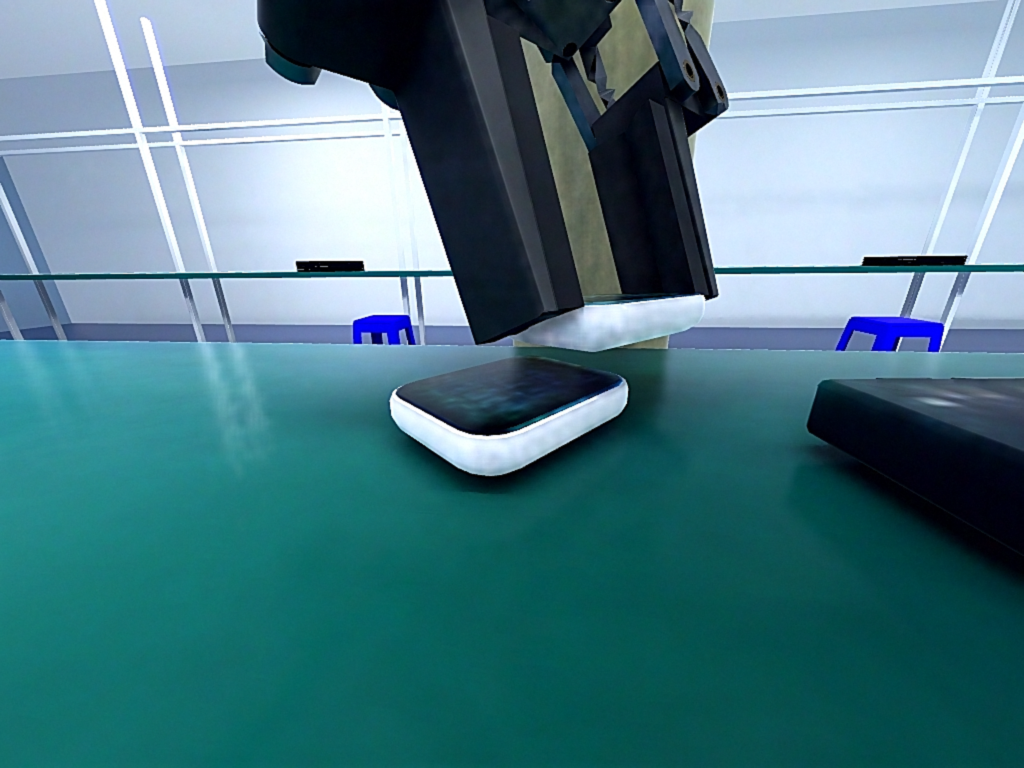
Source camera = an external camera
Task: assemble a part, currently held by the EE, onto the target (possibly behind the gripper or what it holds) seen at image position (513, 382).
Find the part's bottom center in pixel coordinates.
[599, 338]

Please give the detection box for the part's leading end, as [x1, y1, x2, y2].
[503, 327, 694, 358]

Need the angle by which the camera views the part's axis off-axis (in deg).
81.5

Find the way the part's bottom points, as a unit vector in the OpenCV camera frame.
[0.05, 0.96, 0.27]

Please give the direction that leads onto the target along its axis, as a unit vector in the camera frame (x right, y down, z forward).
[0.01, 0.95, 0.32]

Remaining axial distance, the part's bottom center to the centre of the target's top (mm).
6 mm

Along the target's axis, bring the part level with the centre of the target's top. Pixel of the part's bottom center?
[597, 361]

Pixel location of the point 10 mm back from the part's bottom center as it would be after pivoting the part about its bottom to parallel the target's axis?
[602, 300]

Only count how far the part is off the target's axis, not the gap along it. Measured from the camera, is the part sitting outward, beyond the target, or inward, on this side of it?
Outward

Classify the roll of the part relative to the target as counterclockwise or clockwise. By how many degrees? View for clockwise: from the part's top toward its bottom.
4.7° clockwise

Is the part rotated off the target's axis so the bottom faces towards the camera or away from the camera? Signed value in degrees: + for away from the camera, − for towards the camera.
-3.0

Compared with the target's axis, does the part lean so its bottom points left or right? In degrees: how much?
2.5° right

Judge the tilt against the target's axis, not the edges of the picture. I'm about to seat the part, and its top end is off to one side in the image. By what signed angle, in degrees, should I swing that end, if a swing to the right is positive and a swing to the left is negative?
2.5°
